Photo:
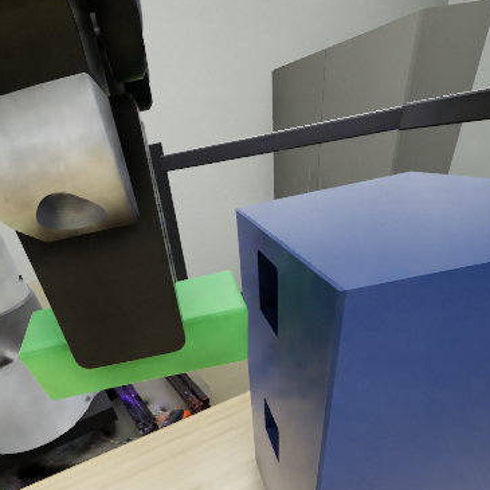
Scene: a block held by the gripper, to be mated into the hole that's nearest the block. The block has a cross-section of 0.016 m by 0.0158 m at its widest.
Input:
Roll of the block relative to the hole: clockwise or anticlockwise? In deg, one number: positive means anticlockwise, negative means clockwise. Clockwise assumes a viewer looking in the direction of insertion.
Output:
-12.6
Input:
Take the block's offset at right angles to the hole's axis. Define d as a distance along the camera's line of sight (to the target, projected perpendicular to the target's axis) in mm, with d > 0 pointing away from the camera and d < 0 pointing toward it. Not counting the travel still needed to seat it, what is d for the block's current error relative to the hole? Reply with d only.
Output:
-4
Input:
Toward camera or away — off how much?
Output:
4 mm toward the camera.
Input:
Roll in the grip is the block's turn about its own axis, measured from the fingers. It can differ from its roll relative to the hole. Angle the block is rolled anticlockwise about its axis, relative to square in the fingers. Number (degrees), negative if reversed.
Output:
-14.1
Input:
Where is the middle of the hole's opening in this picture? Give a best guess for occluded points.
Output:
(267,292)
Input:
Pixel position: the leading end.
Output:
(240,315)
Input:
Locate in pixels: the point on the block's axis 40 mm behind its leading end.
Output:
(75,348)
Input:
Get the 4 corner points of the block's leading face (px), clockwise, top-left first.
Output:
(231,267), (248,308), (249,361), (235,319)
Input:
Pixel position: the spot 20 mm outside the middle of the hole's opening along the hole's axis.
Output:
(187,308)
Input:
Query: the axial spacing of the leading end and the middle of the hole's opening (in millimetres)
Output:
8 mm
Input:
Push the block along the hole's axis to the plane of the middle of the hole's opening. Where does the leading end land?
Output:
(274,308)
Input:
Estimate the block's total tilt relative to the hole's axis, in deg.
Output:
0.3°
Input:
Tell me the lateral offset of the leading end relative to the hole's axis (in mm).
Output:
6 mm
